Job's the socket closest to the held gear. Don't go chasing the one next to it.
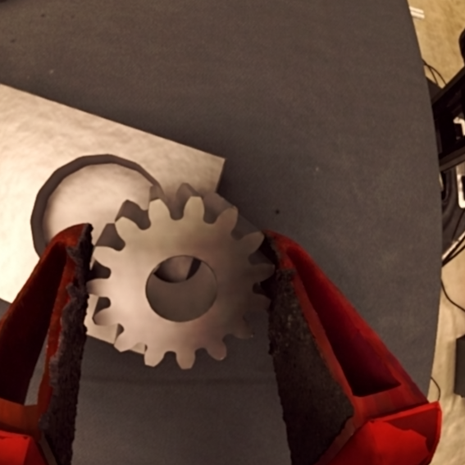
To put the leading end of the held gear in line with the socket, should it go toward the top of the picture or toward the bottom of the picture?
Up
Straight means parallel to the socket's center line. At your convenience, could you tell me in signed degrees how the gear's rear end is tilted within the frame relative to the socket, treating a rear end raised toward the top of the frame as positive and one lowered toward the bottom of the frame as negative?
-14.5°
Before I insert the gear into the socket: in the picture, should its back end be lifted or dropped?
Lifted
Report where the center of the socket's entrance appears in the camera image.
[99, 224]
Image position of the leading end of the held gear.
[174, 257]
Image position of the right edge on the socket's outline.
[172, 224]
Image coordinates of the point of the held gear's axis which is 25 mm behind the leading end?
[181, 289]
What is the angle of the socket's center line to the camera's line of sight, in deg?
7.1°
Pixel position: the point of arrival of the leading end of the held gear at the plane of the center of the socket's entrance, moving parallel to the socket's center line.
[172, 256]
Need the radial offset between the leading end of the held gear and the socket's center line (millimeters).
23.8 mm
